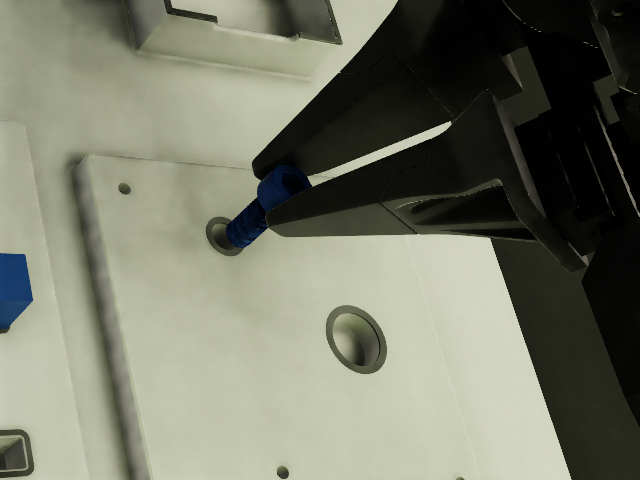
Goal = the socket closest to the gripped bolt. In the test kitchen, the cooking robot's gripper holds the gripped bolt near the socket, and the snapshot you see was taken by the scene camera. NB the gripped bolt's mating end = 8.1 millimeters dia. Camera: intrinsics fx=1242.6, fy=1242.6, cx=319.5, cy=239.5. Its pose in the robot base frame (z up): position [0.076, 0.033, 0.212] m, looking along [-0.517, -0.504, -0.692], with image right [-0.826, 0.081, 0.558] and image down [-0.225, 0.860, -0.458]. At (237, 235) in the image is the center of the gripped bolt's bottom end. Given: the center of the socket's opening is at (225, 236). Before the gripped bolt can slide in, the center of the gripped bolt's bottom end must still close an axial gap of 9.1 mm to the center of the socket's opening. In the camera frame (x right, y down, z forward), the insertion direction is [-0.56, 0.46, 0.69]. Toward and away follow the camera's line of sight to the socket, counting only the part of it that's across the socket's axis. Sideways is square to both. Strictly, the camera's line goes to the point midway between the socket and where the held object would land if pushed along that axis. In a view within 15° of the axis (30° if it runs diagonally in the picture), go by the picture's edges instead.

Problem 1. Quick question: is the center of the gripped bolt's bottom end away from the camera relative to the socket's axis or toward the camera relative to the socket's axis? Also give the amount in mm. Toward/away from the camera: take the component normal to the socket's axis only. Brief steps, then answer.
Leading end at (237, 235), socket at (225, 236)
Gap along the axis ≈ 9.1 mm
Pushed straight in, it lands at (220, 250)
Its miss has a component of 13.3 px toward the camera
Scale that way ≈ 2.61 px/mm
Offset = 13.3 / 2.61 = 5.1 mm
So: Toward, 5.1 mm

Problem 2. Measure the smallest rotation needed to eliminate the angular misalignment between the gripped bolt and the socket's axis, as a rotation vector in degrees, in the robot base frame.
[-1, 0, 0]

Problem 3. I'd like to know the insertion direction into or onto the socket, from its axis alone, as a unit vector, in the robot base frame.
[0.00, 0.00, -1.00]

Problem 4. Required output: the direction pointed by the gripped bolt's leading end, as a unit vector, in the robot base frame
[0.00, 0.02, -1.00]

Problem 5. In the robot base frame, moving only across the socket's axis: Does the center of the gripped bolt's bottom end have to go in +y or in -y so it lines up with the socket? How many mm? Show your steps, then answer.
Move down in the image ≈ -2.2 mm, along [-0.75, 0.67, 0.00]
Move away from the camera ≈ 5.1 mm, along [-0.67, -0.75, 0.00]
y: -2.2 × 0.67 + 5.1 × -0.75 = -5.3 mm
So: -y, 5.3 mm

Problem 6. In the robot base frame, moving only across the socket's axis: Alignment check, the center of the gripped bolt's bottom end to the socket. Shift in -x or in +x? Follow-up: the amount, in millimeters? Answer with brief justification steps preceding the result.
Move down in the image ≈ -2.2 mm, along [-0.75, 0.67, 0.00]
Move away from the camera ≈ 5.1 mm, along [-0.67, -0.75, 0.00]
x: -2.2 × -0.75 + 5.1 × -0.67 = -1.8 mm
So: -x, 1.8 mm

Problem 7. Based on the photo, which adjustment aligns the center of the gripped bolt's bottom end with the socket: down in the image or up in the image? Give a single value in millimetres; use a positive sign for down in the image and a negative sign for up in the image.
-2.2

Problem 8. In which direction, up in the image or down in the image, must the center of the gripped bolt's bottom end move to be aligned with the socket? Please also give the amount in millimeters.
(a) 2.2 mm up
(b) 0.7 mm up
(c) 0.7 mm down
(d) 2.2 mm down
a

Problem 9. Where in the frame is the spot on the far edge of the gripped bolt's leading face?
(245, 228)

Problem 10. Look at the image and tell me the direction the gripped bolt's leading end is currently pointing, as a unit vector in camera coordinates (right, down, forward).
[-0.56, 0.47, 0.68]

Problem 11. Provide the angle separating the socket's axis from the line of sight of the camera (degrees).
43°
